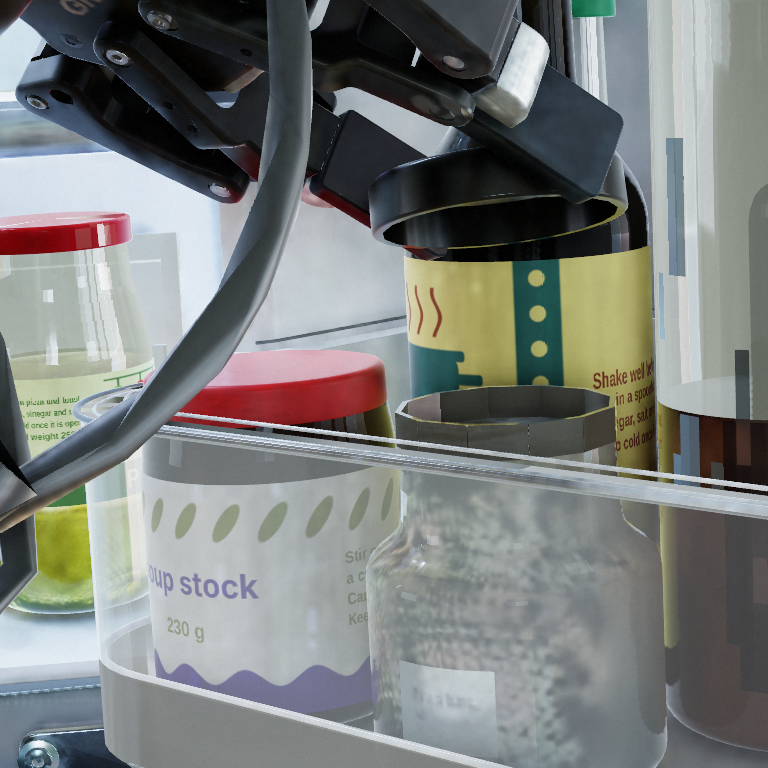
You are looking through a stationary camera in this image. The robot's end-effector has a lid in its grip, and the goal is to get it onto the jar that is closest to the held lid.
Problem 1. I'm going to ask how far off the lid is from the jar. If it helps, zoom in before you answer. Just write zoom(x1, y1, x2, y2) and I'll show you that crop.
zoom(310, 120, 700, 510)
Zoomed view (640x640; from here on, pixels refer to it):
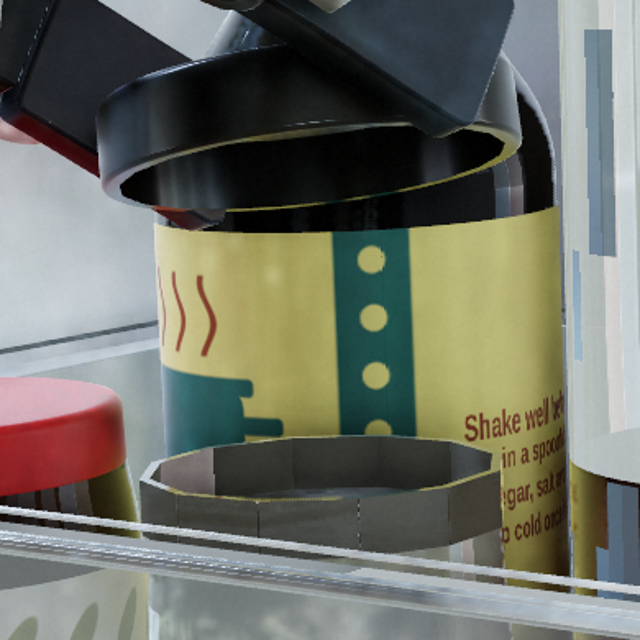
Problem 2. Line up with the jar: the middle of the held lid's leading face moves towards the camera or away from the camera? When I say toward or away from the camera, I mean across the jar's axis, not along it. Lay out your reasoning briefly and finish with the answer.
Leading end at (311,169), jar at (322,464)
Gap along the axis ≈ 42.5 mm
Pushed straight on, it lands at (321,469)
Its miss has a component of 4.8 px towards the camera
Scale that way ≈ 1.31 px/mm
Offset = 4.8 / 1.31 = 3.7 mm
Final answer: away
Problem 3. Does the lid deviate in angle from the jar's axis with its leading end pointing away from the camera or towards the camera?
towards
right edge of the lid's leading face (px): (522,146)
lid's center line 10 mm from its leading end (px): (303,99)
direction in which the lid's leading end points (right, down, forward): [0.10, 0.99, -0.11]
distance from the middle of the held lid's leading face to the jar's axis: 3.7 mm
